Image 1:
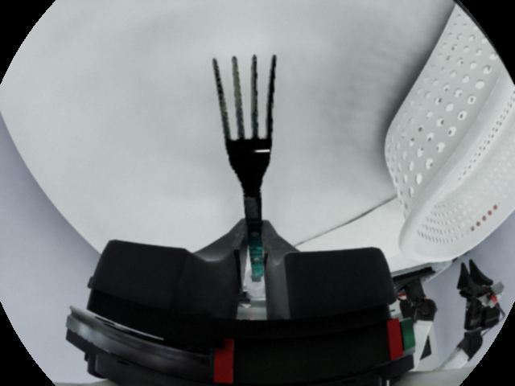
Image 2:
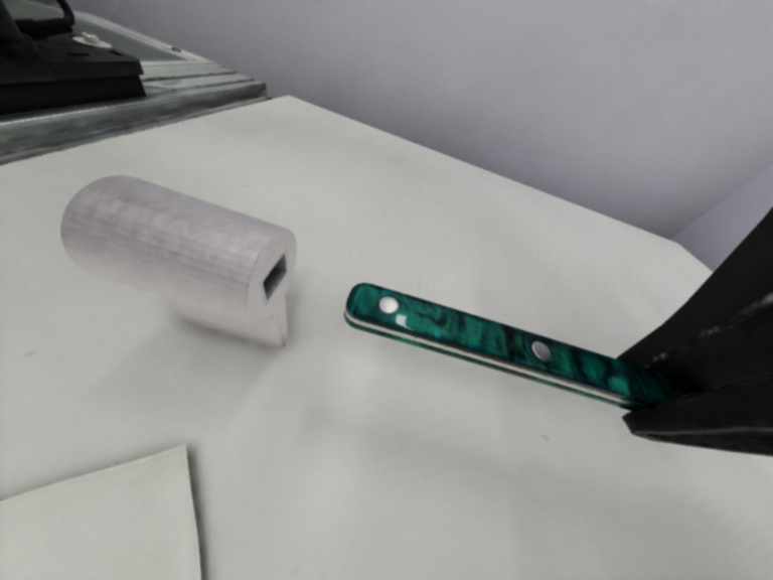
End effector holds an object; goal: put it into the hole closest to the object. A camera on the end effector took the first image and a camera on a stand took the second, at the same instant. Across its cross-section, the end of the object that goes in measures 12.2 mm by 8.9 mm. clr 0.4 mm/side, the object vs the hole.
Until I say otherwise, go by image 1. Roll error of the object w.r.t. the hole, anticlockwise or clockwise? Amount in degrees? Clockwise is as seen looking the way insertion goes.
anticlockwise, 1°
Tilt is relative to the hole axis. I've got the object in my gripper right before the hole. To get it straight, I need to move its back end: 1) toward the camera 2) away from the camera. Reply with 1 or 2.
2
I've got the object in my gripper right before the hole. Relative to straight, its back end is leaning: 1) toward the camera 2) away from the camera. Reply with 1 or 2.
1
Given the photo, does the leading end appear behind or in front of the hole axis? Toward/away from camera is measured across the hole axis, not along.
in front
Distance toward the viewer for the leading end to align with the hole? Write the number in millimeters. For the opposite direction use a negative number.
-4.0
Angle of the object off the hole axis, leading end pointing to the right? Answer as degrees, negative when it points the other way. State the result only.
-1
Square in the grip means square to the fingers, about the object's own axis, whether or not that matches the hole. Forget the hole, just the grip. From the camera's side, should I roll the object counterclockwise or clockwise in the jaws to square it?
clockwise
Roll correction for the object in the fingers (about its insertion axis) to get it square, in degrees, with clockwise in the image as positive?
5°
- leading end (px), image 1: [257, 274]
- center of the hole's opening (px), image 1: [255, 278]
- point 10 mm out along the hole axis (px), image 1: [255, 275]
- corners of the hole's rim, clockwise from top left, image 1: [250, 275], [260, 274], [260, 281], [250, 281]
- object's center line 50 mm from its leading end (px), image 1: [256, 258]
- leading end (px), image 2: [347, 301]
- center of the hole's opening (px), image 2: [275, 276]
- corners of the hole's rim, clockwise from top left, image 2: [284, 252], [286, 272], [267, 301], [262, 282]
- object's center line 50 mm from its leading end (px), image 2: [505, 349]
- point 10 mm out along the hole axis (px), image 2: [307, 286]
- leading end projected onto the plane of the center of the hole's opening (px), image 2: [269, 276]
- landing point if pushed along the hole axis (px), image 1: [258, 280]
